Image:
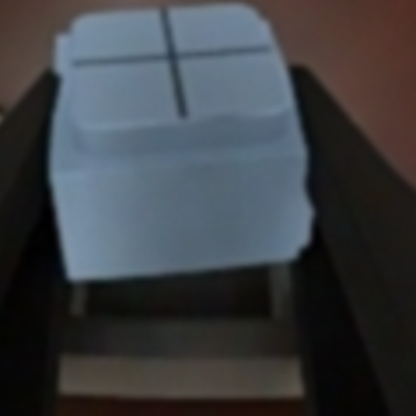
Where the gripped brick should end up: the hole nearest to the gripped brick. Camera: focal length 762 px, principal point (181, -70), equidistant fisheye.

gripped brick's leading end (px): (176, 192)
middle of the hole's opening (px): (178, 229)
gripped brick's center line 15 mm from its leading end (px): (173, 112)
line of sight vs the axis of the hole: 29°
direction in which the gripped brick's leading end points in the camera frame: [0.02, 0.91, 0.40]
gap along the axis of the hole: 17 mm
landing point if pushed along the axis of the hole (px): (177, 244)
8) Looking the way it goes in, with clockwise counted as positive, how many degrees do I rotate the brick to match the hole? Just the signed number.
+8
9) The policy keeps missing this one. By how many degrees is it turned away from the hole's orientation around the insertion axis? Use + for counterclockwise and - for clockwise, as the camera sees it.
8°
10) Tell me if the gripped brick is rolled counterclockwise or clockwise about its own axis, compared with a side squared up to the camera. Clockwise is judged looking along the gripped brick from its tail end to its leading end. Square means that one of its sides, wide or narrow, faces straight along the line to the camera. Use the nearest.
counterclockwise
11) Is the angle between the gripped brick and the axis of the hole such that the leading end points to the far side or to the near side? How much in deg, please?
15° to the near side
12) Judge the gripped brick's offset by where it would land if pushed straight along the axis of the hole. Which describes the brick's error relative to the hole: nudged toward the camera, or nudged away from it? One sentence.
It's nudged toward the camera.
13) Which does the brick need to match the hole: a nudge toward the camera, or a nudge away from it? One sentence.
It needs a nudge away from the camera.
